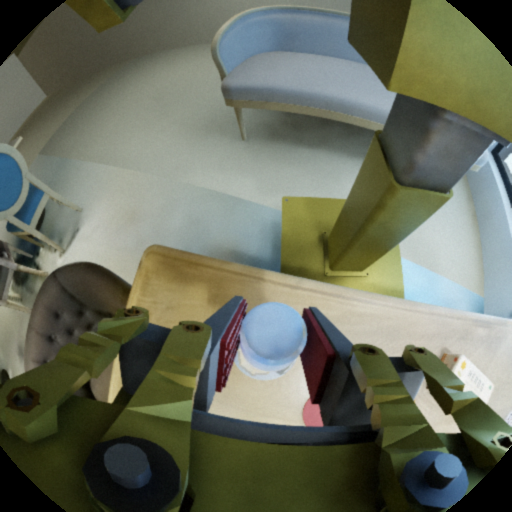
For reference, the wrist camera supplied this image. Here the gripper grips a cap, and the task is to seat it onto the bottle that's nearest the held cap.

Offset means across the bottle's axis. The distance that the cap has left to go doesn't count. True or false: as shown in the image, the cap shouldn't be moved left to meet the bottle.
False
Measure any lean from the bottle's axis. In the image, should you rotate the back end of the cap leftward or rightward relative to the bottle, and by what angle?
Leftward, 7°
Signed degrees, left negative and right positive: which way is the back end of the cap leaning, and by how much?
+7°
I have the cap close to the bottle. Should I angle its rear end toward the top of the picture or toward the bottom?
Bottom
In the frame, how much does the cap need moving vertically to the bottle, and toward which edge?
9.6 mm, toward the bottom edge
